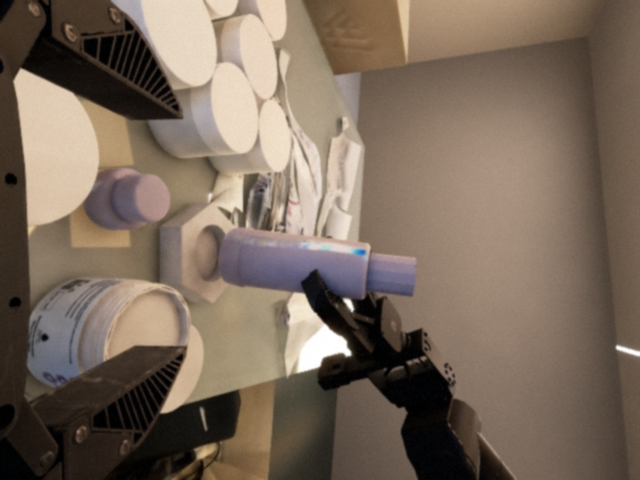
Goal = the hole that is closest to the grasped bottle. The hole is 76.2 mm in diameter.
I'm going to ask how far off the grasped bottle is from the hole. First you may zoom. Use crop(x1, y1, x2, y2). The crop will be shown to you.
crop(160, 100, 480, 420)
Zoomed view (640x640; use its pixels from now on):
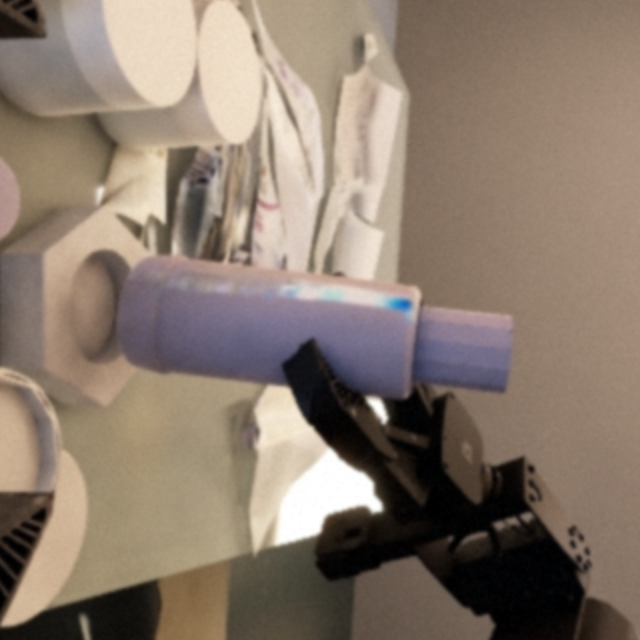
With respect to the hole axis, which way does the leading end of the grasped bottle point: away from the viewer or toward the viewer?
Toward
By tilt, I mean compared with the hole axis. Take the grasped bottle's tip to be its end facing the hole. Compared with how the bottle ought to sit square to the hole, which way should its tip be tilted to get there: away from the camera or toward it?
Away from the camera
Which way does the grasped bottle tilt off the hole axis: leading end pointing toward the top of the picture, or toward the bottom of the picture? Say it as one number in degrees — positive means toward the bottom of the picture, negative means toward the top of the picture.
-4.8
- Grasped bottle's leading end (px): (140, 310)
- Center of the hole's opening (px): (105, 306)
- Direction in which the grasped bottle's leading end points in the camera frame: [-0.98, -0.10, 0.19]
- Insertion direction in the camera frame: [-0.94, -0.01, 0.33]
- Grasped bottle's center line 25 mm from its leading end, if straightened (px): (174, 311)
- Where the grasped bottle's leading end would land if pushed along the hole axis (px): (102, 309)
